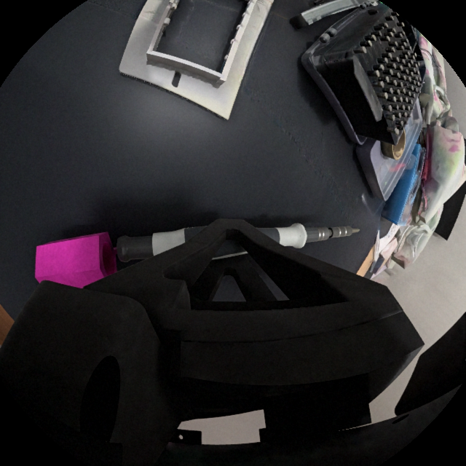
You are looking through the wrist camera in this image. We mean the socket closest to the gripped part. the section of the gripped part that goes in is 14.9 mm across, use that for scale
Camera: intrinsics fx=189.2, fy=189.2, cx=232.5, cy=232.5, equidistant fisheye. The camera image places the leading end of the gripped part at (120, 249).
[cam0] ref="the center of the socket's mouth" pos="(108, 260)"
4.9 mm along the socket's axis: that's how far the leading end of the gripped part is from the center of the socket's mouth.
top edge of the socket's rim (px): (106, 241)
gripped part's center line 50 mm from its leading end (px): (216, 242)
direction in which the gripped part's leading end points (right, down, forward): [-0.96, 0.07, -0.26]
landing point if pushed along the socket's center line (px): (111, 250)
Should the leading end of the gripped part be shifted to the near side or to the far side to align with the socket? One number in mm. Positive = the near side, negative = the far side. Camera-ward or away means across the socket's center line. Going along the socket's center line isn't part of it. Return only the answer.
7.6
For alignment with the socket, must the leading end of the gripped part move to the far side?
no
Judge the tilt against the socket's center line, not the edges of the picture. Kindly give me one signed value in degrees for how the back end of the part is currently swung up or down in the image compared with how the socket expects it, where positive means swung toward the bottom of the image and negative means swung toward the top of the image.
+4.7°
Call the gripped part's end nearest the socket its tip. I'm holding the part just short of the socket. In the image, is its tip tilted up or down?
Up
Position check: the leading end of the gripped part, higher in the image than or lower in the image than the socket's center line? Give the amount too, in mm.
higher, 4.5 mm
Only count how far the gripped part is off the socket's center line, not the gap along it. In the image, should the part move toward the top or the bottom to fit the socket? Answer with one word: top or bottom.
bottom
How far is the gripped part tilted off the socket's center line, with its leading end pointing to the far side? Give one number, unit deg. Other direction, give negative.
4.6
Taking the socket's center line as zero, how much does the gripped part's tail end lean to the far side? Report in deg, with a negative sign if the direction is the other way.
-4.6
